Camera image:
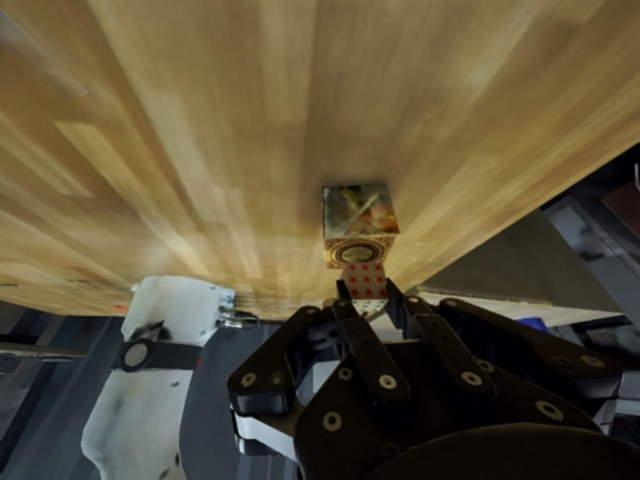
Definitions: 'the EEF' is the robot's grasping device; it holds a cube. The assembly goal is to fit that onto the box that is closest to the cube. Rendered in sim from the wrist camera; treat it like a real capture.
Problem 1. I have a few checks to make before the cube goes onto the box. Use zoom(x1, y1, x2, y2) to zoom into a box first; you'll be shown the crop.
zoom(310, 200, 450, 340)
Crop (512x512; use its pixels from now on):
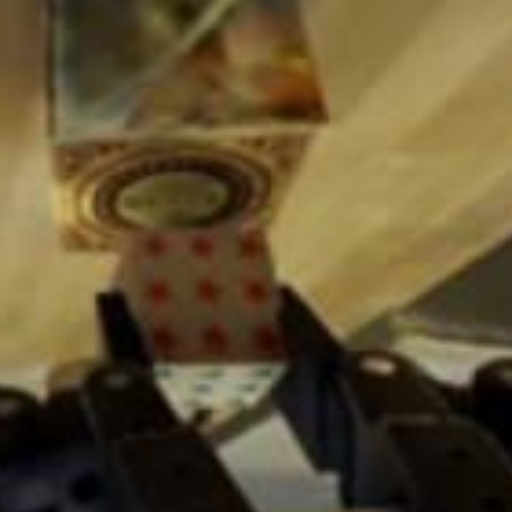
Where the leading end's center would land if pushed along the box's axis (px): [174, 199]
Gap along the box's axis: 15.2 mm

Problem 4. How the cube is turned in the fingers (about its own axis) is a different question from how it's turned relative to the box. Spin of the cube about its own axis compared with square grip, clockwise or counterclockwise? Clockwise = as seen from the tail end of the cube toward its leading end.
Clockwise
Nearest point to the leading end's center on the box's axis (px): [178, 257]

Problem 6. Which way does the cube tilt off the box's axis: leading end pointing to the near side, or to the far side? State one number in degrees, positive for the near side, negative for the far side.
-2
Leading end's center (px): [182, 257]

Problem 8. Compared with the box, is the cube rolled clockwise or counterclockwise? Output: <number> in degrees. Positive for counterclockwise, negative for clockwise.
-7

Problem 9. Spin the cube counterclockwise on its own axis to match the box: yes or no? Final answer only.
Yes
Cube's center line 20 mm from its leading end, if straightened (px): [193, 342]
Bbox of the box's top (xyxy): [46, 124, 324, 256]
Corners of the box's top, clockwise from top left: [46, 137], [324, 124], [267, 248], [57, 256]
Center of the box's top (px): [171, 200]
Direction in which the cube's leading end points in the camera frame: [-0.02, -0.82, 0.57]
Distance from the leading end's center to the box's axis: 0.8 mm
